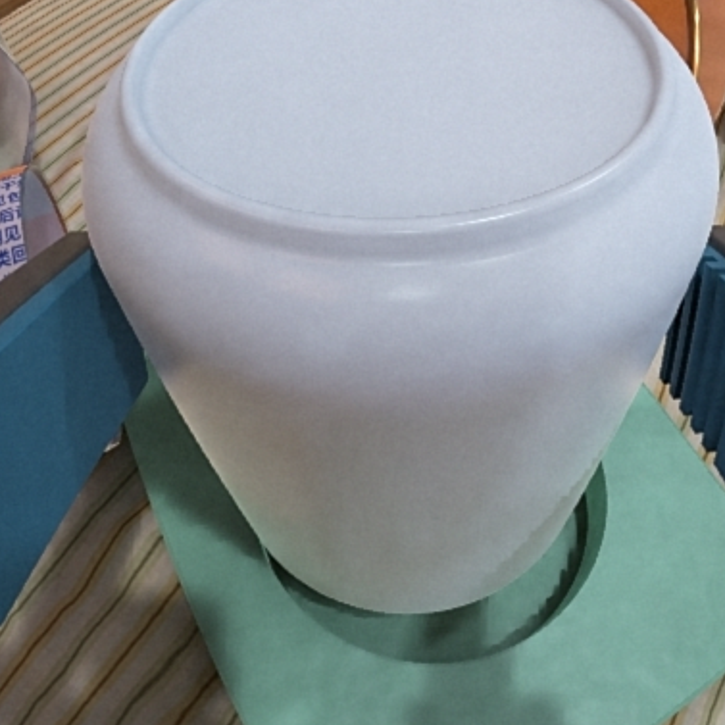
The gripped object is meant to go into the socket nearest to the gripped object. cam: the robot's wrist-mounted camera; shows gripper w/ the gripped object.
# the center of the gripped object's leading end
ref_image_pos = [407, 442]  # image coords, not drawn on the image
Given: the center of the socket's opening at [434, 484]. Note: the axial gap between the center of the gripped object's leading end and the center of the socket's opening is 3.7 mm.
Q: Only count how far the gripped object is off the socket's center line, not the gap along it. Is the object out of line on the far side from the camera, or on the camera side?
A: On the far side from the camera, 7 mm.
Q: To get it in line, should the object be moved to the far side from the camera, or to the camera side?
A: To the camera side, 7 mm.
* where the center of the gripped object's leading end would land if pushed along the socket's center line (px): [406, 449]
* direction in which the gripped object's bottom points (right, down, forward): [0.03, 0.65, 0.76]
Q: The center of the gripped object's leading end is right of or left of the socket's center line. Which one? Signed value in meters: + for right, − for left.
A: -0.008
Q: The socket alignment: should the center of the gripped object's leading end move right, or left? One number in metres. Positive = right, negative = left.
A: +0.008
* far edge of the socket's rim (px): [464, 338]
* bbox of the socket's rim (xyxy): [253, 334, 605, 663]
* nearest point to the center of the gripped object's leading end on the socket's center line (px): [435, 478]
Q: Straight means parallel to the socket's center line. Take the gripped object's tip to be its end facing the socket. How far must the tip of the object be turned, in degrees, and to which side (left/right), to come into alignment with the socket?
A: 5 degrees, left
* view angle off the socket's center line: 21°
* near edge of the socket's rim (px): [393, 659]
